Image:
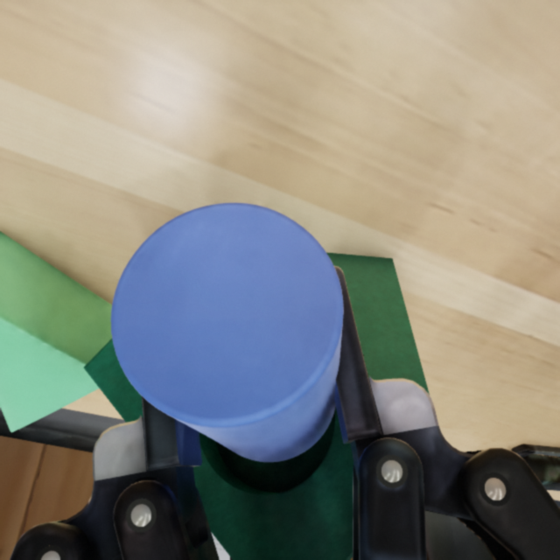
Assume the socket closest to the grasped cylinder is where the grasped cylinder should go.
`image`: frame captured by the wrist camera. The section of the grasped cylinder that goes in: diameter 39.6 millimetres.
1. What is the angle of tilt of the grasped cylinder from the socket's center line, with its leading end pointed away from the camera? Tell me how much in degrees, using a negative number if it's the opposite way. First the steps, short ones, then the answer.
Leading end at [269, 391]
50 mm back along its center line: [248, 341]
If it were straight, that would be at [204, 361]
The difference has a component of 31.4 px nearer to the camera
At about 4.44 px/mm, that's 31.4 / 4.44 = 7.1 mm
Its back end leans asin(7.1 / 50) = 8° that way, so its leading end points further from the camera
So: +8
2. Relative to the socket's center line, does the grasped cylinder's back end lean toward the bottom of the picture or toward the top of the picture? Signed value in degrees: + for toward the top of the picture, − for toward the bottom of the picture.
+8
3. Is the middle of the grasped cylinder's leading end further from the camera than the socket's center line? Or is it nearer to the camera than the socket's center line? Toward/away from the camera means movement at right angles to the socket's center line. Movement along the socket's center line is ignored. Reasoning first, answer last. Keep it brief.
Leading end at [269, 391], socket at [263, 416]
Gap along the axis ≈ 7.8 mm
Pushed straight in, it lands at [276, 394]
Its miss has a component of 4.4 px nearer to the camera
Scale that way ≈ 3.13 px/mm
Offset = 4.4 / 3.13 = 1.4 mm
So: Nearer
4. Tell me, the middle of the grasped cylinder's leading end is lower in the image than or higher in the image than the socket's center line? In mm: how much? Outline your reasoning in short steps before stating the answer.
Leading end at [269, 391], socket at [263, 416]
Gap along the axis ≈ 7.8 mm
Pushed straight in, it lands at [276, 394]
Its miss has a component of 25.0 px toward the top of the picture
Scale that way ≈ 3.35 px/mm
Offset = 25.0 / 3.35 = 7.5 mm
So: 7.5 mm higher
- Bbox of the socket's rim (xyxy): [197, 344, 335, 494]
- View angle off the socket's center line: 17°
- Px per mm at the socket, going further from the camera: 3.1
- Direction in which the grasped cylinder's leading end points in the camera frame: [0.07, 0.40, 0.91]
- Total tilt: 11°
